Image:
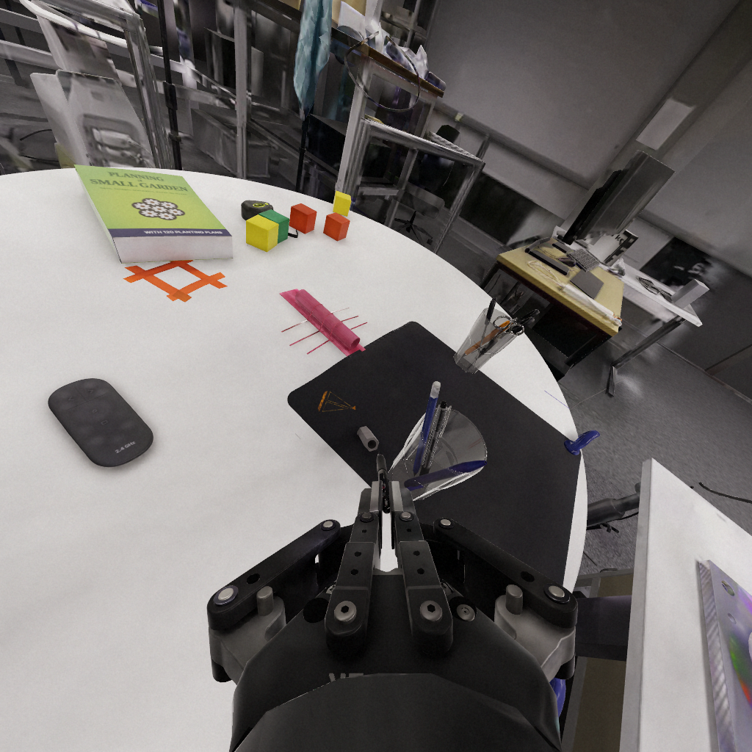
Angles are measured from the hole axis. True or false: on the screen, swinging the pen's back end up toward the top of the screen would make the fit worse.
True

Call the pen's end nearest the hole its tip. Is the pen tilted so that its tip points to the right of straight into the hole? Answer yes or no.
yes

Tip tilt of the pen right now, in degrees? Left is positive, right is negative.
-11°

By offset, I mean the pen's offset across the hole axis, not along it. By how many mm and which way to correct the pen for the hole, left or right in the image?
4 mm left

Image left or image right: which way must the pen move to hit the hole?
Image left

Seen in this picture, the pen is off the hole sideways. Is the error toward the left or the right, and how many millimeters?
Toward the right, 4 mm
